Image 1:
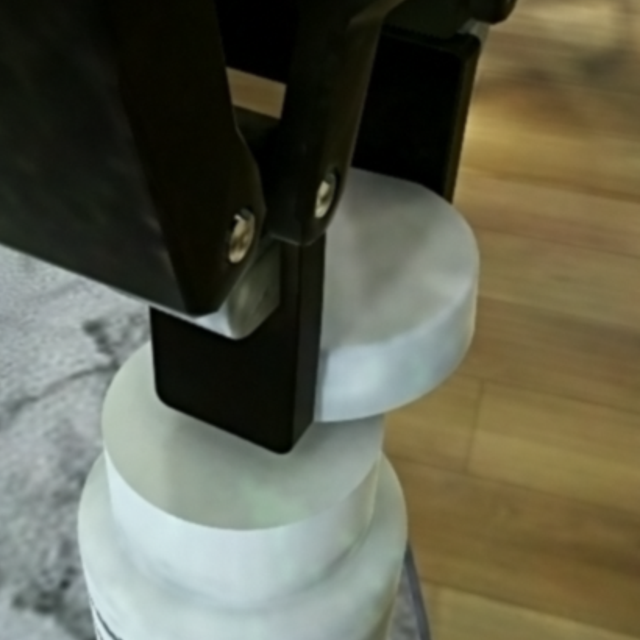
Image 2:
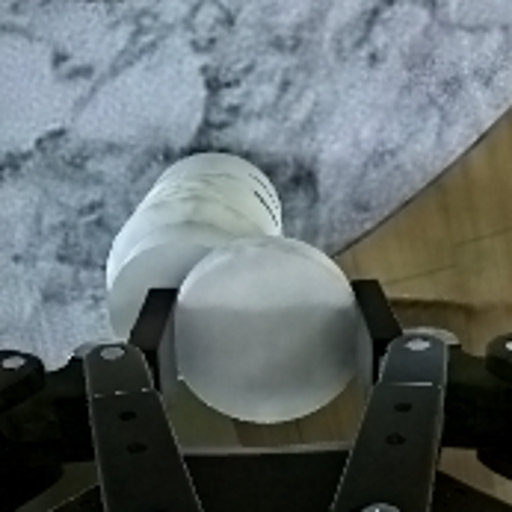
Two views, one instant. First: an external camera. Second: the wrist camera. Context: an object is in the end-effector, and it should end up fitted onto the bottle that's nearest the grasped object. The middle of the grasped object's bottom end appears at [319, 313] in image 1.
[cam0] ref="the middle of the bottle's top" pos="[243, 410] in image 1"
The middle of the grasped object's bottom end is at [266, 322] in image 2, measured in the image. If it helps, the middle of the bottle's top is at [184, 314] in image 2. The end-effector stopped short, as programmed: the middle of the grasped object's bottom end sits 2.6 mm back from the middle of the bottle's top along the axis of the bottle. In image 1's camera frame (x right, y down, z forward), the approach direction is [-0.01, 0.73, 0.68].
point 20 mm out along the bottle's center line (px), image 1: [244, 308]
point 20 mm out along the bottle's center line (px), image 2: [174, 349]
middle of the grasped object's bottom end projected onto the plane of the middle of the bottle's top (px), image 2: [266, 318]
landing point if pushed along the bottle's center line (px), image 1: [319, 325]
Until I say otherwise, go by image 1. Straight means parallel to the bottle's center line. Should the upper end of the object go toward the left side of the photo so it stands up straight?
No
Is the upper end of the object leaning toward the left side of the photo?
Yes
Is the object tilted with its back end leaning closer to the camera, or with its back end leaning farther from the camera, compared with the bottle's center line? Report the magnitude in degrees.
2° farther
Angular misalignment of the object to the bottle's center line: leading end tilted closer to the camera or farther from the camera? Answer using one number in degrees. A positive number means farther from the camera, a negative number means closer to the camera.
-2
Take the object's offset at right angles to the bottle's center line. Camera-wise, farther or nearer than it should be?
Farther
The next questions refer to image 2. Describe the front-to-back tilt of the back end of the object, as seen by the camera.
Leaning toward the camera
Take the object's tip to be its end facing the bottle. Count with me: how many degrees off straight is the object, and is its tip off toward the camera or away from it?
5 degrees, away from the camera.
